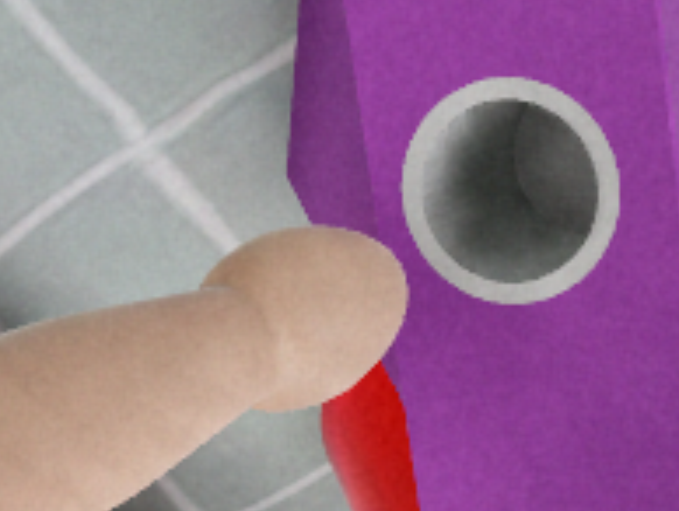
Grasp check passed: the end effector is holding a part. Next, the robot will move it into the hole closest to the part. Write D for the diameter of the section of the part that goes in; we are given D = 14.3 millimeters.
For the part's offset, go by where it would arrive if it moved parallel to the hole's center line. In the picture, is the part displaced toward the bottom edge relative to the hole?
Yes

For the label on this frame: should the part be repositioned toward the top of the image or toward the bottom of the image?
Top

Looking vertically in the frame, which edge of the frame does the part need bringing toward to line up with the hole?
The top edge

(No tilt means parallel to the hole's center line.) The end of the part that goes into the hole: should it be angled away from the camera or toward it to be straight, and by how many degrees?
Away from the camera, 14°

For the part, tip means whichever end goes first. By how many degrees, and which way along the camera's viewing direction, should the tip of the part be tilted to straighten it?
14° away from the camera
